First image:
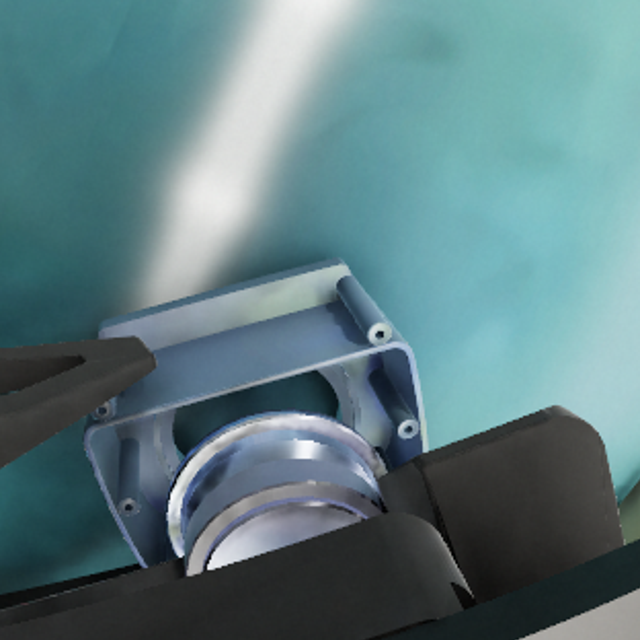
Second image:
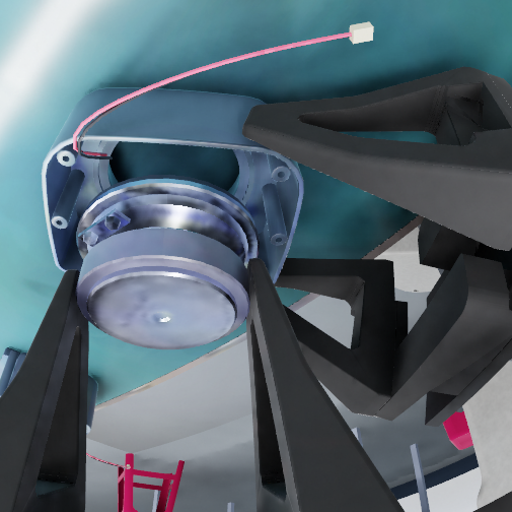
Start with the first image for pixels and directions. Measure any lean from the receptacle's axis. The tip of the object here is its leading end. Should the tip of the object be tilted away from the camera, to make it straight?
No

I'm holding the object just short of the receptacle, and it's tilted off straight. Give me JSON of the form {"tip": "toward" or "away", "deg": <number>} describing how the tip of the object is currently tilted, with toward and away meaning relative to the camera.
{"tip": "away", "deg": 5}

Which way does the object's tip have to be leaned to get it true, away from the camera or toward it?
Toward
